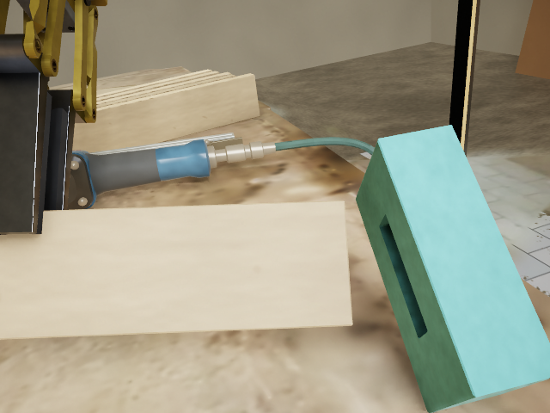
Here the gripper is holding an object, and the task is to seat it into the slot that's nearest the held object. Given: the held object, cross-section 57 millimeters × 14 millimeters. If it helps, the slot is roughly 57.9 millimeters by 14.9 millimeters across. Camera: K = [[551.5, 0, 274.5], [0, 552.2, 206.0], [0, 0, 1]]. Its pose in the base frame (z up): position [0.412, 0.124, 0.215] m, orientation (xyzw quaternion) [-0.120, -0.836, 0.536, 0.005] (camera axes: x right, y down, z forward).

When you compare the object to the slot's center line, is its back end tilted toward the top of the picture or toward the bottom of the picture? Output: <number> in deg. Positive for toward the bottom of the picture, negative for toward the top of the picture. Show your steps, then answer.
Leading end at (346, 263)
50 mm back along its center line: (239, 267)
If it were straight, that would be at (241, 286)
The difference has a component of 19.6 px toward the top of the picture
At about 2.2 px/mm, that's 19.6 / 2.2 = 8.9 mm
Its back end leans asin(8.9 / 50) = 10° that way, so its leading end points toward the bottom of the picture
Final answer: -10

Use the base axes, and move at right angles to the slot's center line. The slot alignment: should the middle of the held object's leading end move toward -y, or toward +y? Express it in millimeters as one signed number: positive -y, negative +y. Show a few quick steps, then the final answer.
Move toward the bottom of the picture ≈ 10.9 mm, along [0.00, 0.56, -0.83]
Move away from the viewer ≈ 0.1 mm, along [0.00, -0.83, -0.56]
y: 10.9 × 0.56 + 0.1 × -0.83 = 6.0 mm
Final answer: -6.0

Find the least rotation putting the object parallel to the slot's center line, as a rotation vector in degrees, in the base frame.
[0, 6, 10]

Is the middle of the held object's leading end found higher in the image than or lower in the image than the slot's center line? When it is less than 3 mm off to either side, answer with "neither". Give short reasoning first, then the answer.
Leading end at (346, 263), slot at (401, 275)
Gap along the axis ≈ 24.4 mm
Pushed straight in, it lands at (396, 252)
Its miss has a component of 23.5 px toward the top of the picture
Scale that way ≈ 2.15 px/mm
Offset = 23.5 / 2.15 = 10.9 mm
Final answer: Higher

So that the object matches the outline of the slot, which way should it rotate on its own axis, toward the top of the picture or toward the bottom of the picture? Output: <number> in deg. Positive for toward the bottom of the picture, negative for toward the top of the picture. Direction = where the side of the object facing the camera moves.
-13

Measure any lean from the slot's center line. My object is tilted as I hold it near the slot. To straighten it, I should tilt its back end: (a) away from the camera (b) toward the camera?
b

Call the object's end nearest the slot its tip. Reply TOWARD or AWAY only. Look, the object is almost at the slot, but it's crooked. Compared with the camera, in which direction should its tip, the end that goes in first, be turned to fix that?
AWAY

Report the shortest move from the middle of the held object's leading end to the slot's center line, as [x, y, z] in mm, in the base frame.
[0.0, 6.0, -9.1]

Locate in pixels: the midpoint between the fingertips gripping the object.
(26, 233)

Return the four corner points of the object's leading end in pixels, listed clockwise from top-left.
(344, 200), (353, 325), (348, 325), (340, 206)

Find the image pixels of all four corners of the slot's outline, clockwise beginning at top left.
(385, 213), (427, 331), (418, 339), (379, 226)

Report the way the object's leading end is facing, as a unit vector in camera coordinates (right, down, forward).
[1.00, -0.03, 0.02]

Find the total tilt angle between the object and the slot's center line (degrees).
12°
